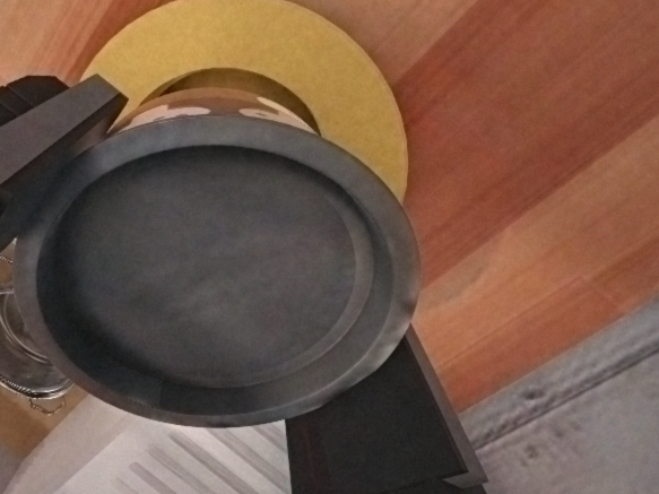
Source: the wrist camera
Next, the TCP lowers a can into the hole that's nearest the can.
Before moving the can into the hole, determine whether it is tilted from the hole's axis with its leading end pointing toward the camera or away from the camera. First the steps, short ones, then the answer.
Leading end at (208, 214)
30 mm back along its center line: (210, 306)
If it were straight, that would be at (182, 281)
The difference has a component of 15.0 px away from the camera
At about 5.01 px/mm, that's 15.0 / 5.01 = 3.0 mm
Its back end leans asin(3.0 / 30) = 6° that way, so its leading end points toward the camera
Final answer: toward
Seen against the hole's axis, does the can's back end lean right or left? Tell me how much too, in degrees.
12° right
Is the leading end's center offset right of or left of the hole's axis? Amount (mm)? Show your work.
Leading end at (208, 214), hole at (218, 181)
Gap along the axis ≈ 24.6 mm
Pushed straight in, it lands at (220, 184)
Its miss has a component of 2.8 px right
Scale that way ≈ 3.33 px/mm
Offset = 2.8 / 3.33 = 0.8 mm
Final answer: 0.8 mm right
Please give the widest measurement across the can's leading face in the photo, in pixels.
257
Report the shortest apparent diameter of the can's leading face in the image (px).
221
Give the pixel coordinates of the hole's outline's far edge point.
(183, 269)
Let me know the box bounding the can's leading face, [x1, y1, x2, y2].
[82, 86, 338, 309]
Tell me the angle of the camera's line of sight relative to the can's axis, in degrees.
31
